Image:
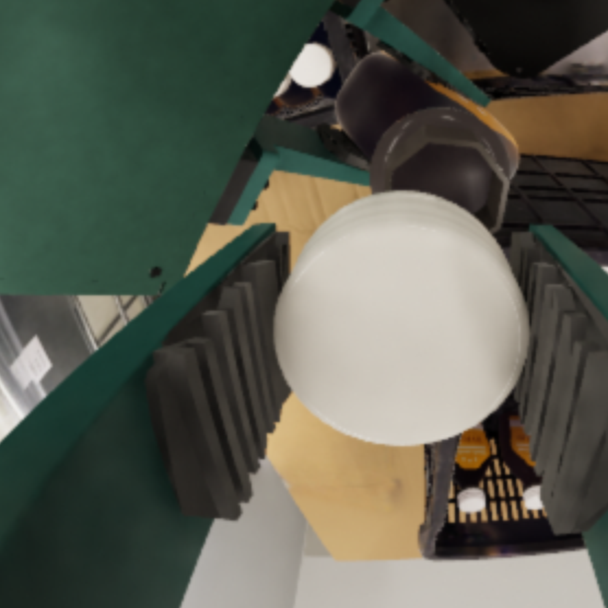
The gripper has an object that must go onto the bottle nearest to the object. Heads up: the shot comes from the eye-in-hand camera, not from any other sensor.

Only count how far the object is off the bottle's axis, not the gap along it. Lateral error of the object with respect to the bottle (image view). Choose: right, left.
Left

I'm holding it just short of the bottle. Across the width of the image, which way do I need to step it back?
To the right.

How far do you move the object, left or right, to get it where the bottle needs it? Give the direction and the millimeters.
10.3 mm right

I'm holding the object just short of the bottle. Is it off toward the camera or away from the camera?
It's off away from the camera.

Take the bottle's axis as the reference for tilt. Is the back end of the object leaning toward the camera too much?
Yes
